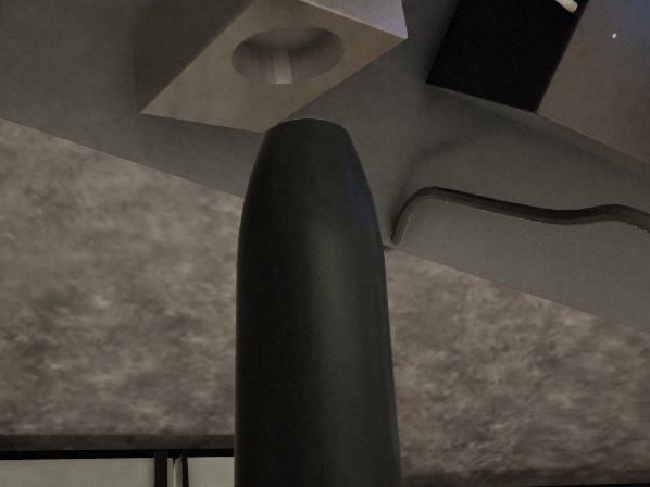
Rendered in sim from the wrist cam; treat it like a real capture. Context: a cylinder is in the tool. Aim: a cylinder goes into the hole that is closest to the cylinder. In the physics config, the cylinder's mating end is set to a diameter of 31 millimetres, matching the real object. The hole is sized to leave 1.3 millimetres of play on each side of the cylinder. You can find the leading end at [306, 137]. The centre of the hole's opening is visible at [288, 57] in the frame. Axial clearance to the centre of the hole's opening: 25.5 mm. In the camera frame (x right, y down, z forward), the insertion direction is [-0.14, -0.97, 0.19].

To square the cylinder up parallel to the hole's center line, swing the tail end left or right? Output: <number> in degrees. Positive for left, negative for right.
-5.3
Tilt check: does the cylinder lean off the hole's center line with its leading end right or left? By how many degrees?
Right, 5.3°
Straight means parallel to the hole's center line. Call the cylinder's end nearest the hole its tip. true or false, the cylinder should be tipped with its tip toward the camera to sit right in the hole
true
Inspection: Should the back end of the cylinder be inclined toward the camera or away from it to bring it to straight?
The back end should be inclined 7.4° away from the camera.
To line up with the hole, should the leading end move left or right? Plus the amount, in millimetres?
Left, 2 mm
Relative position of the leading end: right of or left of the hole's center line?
Right
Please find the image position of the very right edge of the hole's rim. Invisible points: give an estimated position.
[345, 49]
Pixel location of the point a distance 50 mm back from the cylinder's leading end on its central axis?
[313, 311]
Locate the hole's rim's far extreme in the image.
[292, 83]
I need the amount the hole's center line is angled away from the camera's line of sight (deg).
61.6°
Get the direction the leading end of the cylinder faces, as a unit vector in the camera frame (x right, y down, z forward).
[-0.05, -0.95, 0.32]
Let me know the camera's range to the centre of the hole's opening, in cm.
17.5 cm
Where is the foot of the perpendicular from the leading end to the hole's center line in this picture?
[299, 138]
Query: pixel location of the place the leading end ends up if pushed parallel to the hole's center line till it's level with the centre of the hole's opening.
[294, 55]
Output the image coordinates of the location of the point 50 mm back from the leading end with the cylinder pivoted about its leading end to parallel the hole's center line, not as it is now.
[331, 312]
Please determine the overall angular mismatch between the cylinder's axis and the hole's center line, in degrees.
9.1°
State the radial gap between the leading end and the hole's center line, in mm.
2 mm
